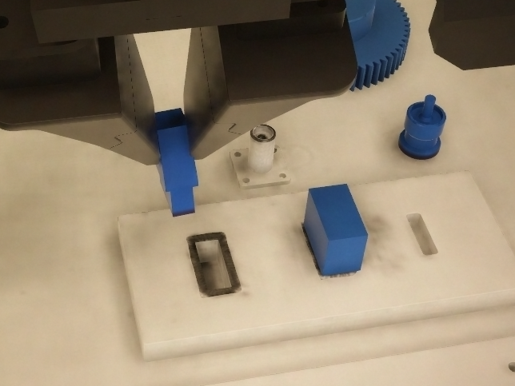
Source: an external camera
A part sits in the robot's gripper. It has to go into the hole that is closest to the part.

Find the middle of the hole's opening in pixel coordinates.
(213, 263)
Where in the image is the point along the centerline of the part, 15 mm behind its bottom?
(172, 153)
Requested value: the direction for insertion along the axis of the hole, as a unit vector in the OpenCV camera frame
[-0.04, 0.68, 0.73]
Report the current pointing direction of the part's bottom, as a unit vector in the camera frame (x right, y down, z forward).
[0.07, 0.81, 0.58]
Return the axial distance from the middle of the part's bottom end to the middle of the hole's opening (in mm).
17.0
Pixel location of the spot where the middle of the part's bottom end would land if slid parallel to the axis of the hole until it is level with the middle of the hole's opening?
(176, 236)
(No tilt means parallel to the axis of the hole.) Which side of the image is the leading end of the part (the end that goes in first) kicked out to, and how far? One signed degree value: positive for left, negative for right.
-6°
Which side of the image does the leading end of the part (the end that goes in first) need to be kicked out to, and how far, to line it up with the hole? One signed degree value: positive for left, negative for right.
6°
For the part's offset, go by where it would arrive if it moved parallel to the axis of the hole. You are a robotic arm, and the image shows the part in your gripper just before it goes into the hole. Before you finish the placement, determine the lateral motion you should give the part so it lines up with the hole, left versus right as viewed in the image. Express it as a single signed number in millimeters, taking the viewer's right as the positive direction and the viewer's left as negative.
+11.2 mm
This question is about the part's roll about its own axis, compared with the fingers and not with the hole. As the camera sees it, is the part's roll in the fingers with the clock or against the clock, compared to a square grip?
against the clock
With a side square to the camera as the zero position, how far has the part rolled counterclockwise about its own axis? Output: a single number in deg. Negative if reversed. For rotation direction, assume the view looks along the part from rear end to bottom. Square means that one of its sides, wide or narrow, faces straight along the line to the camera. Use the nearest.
9
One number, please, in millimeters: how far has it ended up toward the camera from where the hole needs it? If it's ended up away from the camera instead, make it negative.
-10.3 mm
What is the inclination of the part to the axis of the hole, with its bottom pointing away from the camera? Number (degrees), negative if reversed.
-11
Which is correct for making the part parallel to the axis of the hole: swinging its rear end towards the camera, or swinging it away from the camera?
Towards
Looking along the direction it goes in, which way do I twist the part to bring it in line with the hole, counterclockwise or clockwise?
Twist it 2° clockwise.
